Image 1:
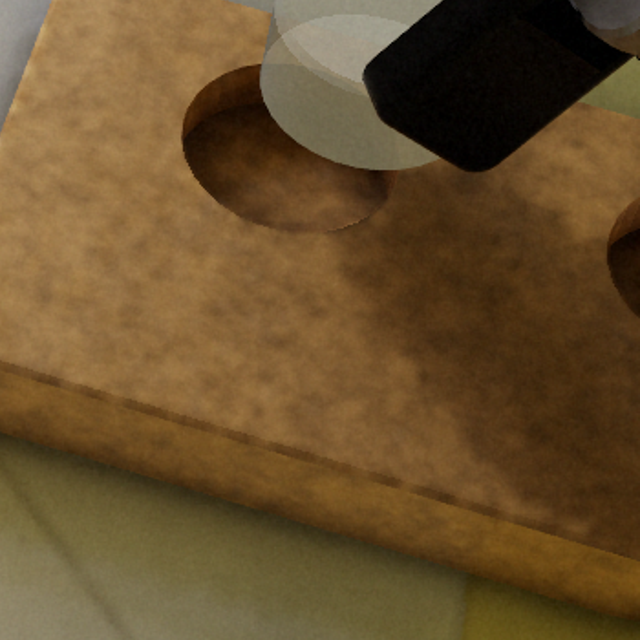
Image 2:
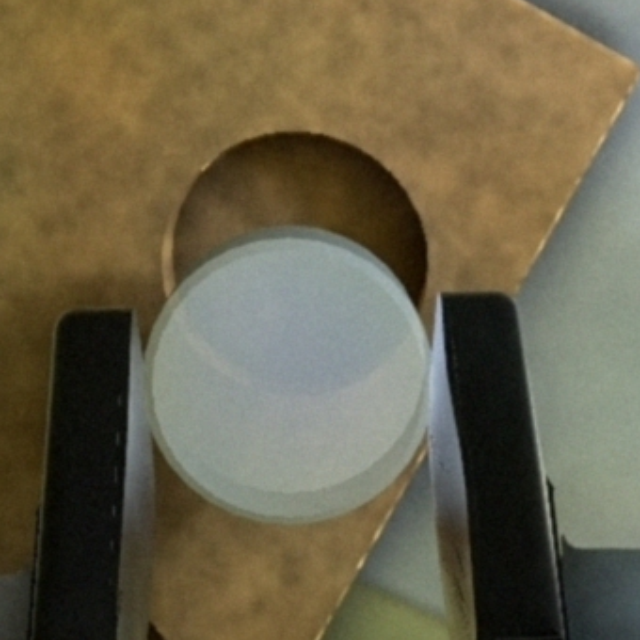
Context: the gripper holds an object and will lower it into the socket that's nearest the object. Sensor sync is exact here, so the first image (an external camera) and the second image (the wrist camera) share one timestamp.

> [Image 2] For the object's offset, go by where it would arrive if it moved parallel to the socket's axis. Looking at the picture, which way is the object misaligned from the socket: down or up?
Down
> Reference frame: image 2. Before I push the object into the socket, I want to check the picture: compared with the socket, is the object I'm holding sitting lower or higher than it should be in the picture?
lower
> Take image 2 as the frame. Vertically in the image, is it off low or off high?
Low
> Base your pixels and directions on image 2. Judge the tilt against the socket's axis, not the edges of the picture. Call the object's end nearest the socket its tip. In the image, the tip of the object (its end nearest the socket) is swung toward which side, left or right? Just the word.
left
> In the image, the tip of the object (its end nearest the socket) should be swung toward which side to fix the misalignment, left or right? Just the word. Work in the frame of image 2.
right
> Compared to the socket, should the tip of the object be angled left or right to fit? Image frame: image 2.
Right.
